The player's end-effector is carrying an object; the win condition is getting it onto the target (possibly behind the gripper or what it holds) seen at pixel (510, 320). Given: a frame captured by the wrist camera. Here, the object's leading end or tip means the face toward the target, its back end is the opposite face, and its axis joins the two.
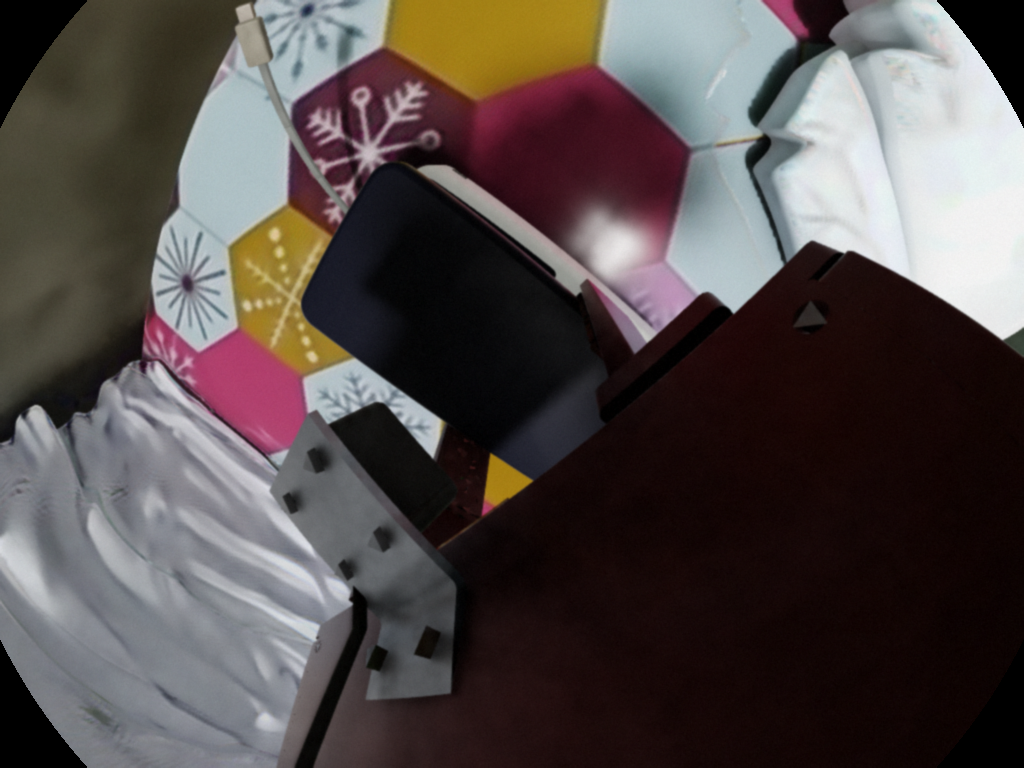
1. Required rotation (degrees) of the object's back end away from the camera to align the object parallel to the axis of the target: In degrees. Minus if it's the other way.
0.8
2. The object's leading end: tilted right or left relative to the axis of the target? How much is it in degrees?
1.6° left
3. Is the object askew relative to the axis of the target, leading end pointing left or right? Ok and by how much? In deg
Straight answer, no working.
1.6° left
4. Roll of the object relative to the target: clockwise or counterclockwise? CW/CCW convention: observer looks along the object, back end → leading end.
clockwise
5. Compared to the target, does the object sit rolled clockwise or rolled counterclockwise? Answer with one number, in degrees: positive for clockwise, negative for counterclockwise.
2.2
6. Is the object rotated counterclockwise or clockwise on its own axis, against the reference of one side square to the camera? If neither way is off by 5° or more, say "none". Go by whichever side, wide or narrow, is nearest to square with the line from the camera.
clockwise
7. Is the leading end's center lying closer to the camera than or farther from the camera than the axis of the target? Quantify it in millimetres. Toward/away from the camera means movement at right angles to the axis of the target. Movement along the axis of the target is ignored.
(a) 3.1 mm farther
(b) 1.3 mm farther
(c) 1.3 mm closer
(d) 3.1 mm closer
a
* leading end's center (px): [497, 352]
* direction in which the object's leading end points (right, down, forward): [0.08, -0.51, 0.86]
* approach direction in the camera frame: [0.11, -0.52, 0.85]
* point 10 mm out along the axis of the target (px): [507, 330]
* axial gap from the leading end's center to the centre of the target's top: 25.7 mm
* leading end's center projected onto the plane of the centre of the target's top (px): [506, 326]
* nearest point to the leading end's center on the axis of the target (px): [502, 346]
